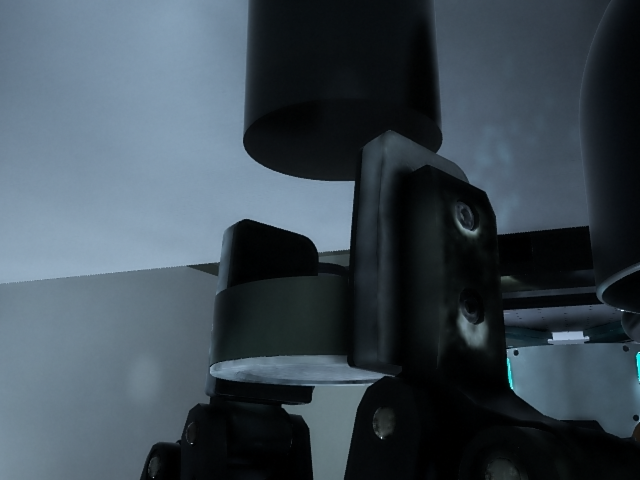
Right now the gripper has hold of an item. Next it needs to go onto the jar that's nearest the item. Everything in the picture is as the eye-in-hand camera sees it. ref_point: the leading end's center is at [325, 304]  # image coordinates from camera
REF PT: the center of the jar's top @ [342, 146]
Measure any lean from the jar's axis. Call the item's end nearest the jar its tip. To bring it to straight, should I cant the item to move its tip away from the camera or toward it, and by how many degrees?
Tip toward the camera, 4°
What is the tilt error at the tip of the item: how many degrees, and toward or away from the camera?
4° away from the camera
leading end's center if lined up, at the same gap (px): [343, 307]
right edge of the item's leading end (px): [436, 304]
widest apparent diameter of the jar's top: 199 px
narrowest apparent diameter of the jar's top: 82 px
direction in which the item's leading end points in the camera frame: [0.01, -0.95, 0.32]
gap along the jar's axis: 33 mm
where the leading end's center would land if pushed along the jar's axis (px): [325, 138]
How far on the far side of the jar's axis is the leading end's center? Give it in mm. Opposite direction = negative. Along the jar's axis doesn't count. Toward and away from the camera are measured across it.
-4
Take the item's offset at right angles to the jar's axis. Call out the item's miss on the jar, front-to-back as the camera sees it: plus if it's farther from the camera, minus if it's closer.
-4 mm
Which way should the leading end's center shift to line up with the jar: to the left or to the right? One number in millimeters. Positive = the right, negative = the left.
+3
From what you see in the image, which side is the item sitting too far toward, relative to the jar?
The left
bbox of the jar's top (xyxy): [243, 98, 442, 181]
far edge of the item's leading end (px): [327, 324]
